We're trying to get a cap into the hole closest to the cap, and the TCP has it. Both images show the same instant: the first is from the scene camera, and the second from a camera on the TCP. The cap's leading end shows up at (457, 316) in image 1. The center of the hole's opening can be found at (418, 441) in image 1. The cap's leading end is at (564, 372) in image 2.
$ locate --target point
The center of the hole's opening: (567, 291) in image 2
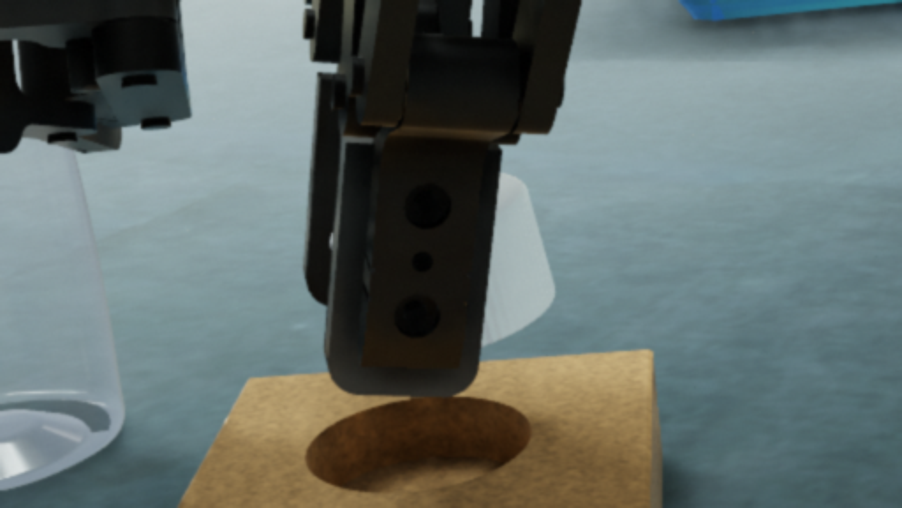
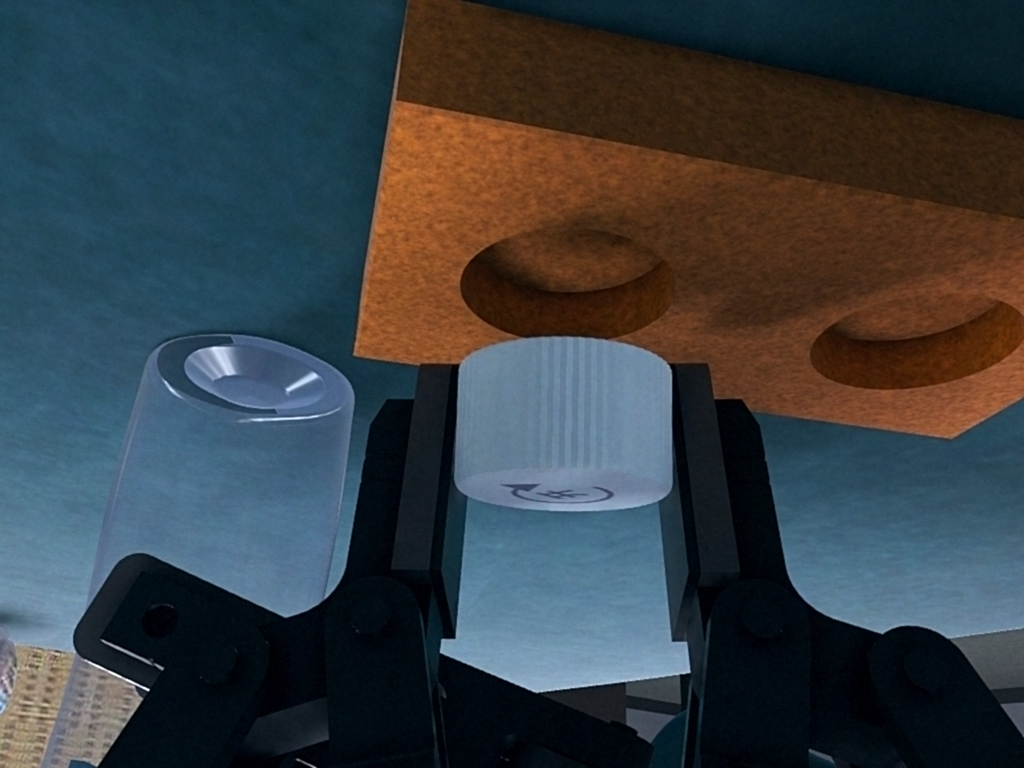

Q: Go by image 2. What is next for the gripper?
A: Tilt the cap's rear end 8.4° to the near side, pivoting on its leading end. Move the cap 8.8 mm to the far side. Then slide it straight in.
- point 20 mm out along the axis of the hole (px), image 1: (402, 324)
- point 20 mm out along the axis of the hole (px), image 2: (566, 399)
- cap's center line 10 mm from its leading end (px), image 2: (563, 436)
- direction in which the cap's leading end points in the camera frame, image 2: [0.04, -0.95, 0.30]
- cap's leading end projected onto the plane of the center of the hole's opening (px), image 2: (566, 262)
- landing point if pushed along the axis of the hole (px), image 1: (472, 431)
